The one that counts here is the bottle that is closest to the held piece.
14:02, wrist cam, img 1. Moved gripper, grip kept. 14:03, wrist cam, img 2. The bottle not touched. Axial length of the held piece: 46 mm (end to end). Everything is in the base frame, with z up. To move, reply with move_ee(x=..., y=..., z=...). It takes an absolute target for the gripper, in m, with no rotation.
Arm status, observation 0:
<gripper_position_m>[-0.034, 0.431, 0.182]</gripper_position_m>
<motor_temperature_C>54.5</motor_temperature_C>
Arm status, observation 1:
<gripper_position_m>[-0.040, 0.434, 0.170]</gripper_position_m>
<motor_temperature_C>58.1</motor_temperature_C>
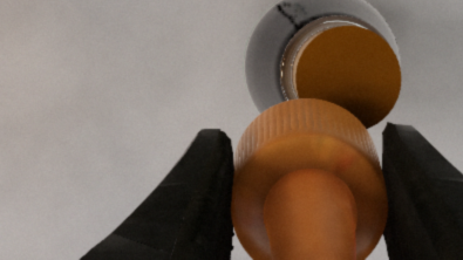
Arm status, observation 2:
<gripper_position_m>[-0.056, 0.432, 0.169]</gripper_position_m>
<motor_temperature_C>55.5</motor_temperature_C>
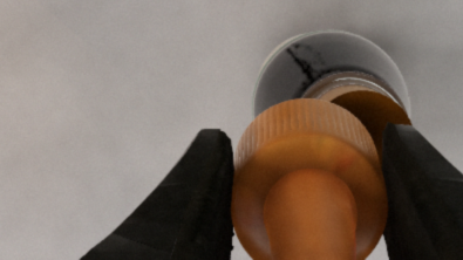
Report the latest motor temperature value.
55.5 C
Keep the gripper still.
move_ee(x=-0.056, y=0.432, z=0.169)
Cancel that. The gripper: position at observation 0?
[-0.034, 0.431, 0.182]
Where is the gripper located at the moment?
[-0.056, 0.432, 0.169]
